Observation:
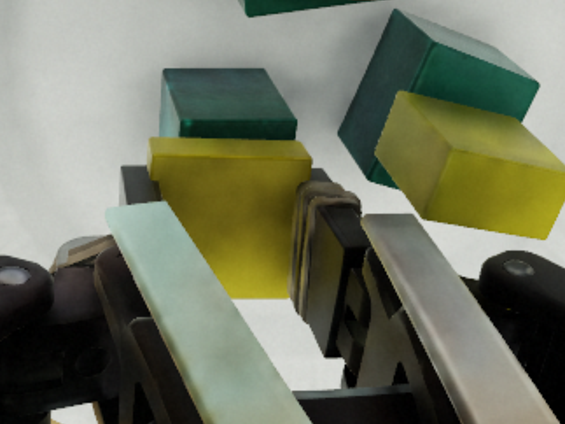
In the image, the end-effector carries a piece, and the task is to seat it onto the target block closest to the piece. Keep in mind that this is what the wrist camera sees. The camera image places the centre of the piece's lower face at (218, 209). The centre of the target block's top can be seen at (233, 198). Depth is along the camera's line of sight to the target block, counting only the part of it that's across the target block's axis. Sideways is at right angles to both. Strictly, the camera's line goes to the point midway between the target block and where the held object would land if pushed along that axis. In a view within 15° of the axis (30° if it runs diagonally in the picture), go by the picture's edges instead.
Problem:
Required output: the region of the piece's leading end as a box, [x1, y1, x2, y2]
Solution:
[137, 135, 302, 276]
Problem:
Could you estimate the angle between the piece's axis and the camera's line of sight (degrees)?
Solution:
28°
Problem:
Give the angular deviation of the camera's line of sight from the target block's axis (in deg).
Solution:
33°
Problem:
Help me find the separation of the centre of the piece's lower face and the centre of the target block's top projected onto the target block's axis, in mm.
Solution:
2.8 mm
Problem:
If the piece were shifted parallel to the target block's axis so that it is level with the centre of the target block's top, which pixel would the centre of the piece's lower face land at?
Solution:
(215, 202)
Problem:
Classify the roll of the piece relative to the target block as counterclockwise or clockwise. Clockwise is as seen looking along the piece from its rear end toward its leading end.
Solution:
clockwise
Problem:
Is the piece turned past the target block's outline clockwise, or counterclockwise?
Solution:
clockwise
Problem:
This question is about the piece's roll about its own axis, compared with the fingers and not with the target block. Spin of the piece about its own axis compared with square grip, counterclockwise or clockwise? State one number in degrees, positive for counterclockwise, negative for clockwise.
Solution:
-1
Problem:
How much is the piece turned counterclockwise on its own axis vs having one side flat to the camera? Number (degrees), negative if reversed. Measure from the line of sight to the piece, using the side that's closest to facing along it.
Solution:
-24
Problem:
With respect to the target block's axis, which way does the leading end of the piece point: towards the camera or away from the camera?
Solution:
away
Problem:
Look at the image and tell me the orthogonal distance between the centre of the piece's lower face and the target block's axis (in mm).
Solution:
3.6 mm
